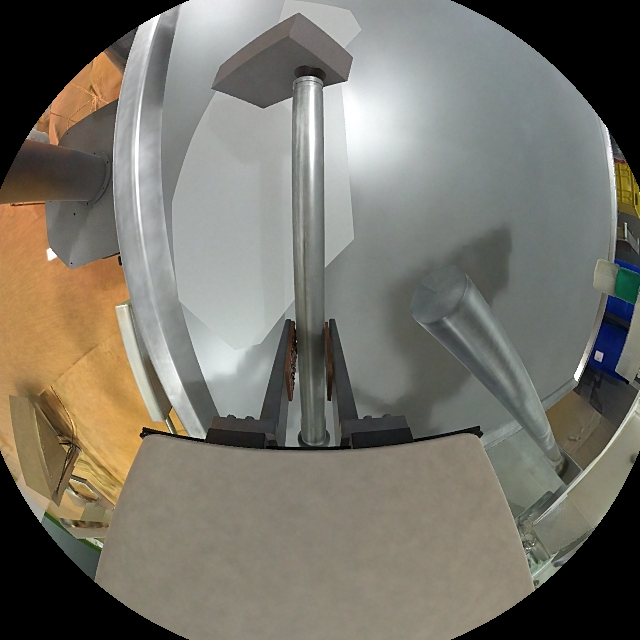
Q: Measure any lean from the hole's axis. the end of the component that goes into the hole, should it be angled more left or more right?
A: right
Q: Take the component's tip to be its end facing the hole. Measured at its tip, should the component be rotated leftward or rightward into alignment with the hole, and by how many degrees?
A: Rightward, 11°
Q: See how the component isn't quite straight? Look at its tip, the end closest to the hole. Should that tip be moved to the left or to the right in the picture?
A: Right
